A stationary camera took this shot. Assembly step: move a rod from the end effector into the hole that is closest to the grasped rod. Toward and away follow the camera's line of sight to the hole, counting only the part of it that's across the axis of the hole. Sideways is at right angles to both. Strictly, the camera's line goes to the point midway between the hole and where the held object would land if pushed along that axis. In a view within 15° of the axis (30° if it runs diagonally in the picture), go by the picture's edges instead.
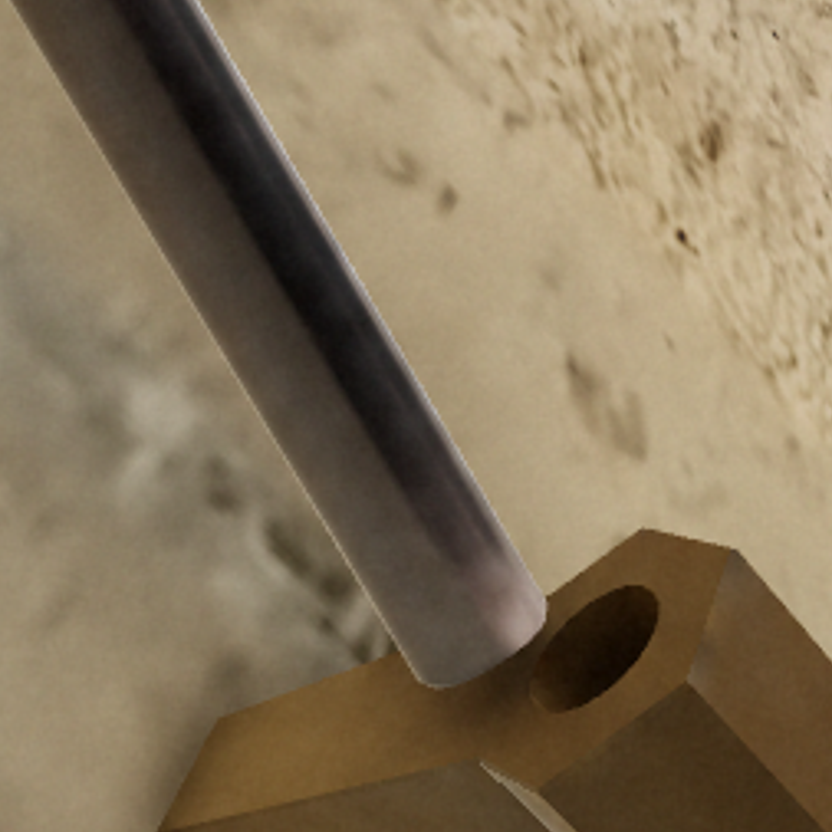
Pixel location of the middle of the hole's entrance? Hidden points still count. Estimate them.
(594, 647)

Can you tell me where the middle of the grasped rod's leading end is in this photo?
(488, 649)

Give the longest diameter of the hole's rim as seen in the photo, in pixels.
164

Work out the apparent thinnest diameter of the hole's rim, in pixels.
78

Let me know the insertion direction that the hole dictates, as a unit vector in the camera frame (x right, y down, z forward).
[0.55, 0.73, 0.41]

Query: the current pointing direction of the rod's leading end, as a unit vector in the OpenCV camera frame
[0.46, 0.87, 0.17]

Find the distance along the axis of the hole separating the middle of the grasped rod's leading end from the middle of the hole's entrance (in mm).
3.4

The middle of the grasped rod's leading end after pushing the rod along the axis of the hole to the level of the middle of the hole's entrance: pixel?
(513, 675)

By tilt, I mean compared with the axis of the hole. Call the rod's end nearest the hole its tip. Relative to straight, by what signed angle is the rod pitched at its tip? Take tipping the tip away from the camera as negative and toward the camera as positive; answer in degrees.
+11°

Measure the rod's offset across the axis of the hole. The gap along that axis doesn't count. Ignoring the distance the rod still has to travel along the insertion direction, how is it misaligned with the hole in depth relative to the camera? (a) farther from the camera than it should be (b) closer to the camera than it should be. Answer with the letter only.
a

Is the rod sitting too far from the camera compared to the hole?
Yes

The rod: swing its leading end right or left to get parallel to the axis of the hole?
right

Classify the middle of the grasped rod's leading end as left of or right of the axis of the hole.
left

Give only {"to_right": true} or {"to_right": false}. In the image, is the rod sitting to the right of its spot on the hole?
{"to_right": false}
